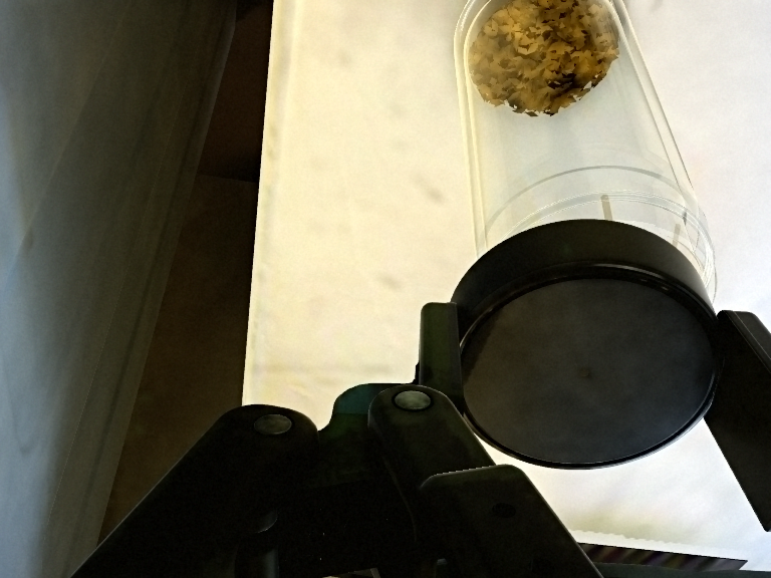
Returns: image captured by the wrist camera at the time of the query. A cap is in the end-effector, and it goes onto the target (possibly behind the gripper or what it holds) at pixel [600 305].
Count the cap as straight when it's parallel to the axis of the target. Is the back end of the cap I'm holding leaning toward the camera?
Yes.
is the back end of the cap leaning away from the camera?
no
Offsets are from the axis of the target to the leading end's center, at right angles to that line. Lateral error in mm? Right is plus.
-6 mm
